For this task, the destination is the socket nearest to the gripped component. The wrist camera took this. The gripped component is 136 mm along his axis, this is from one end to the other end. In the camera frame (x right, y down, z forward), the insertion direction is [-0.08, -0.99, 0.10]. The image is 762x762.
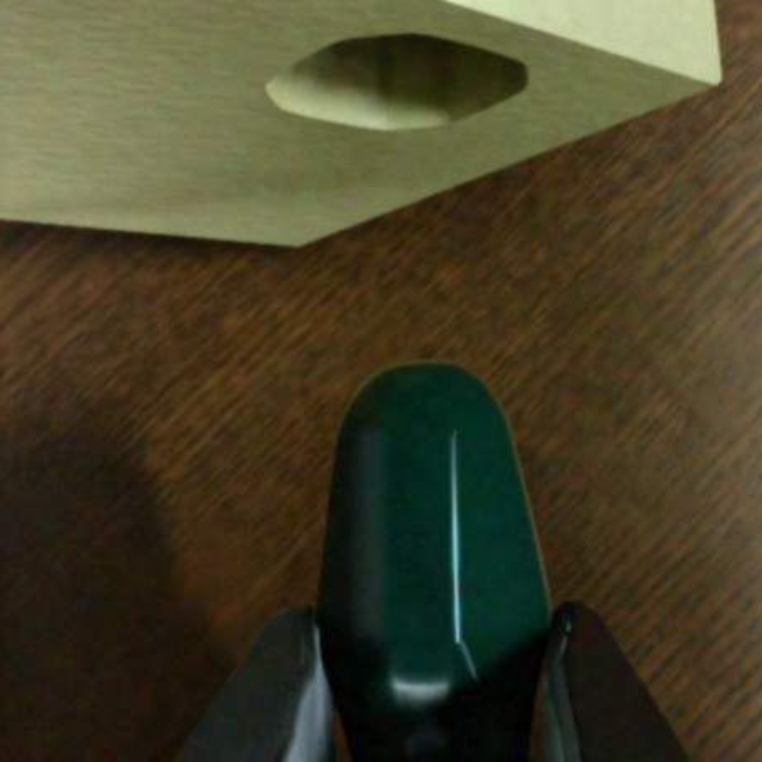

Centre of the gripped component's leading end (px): (420, 360)
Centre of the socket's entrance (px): (399, 87)
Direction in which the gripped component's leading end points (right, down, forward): [-0.06, -1.00, 0.01]
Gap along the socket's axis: 23.4 mm
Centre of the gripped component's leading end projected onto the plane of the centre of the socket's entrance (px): (401, 105)
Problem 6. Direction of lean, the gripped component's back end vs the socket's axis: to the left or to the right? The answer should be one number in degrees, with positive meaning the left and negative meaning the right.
+1
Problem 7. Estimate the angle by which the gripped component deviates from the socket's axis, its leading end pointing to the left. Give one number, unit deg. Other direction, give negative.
-1
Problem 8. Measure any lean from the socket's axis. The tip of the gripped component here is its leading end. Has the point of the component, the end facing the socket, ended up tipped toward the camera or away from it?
Toward the camera
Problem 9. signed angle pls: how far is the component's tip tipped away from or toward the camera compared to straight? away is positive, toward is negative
-5°
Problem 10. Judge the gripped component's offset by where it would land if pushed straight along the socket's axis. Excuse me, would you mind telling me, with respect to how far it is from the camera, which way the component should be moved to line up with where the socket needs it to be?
Nearer the camera
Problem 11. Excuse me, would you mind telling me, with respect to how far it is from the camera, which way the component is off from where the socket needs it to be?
Too far from the camera
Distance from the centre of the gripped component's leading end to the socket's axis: 4.5 mm
